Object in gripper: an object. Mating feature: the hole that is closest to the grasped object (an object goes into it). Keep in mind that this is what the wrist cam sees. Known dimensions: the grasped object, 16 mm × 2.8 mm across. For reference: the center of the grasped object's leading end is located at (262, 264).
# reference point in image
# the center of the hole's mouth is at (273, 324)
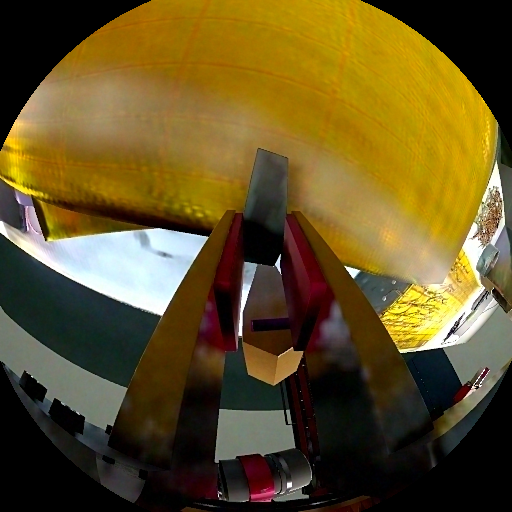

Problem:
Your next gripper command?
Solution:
Swing the object's tail end 4° left and 5° towards the camera, pivoting on its leading end. Move the object 5.4 mm right and 8.2 mm towards the camera. Then guide it straight in.
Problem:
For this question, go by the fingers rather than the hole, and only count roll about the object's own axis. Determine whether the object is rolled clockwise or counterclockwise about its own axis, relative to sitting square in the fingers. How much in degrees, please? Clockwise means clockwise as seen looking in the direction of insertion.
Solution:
counterclockwise, 1°
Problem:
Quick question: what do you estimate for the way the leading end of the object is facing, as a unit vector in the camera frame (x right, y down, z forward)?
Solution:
[-0.04, 0.87, 0.50]
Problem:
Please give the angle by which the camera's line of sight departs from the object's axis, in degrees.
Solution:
58°
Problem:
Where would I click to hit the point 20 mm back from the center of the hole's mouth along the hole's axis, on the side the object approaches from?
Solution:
(275, 295)
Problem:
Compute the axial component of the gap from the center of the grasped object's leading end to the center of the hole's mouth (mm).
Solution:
28.7 mm
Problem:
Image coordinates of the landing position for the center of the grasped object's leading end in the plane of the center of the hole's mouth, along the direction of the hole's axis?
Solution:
(263, 310)
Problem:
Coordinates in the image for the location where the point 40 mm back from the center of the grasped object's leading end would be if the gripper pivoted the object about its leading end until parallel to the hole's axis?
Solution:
(260, 159)
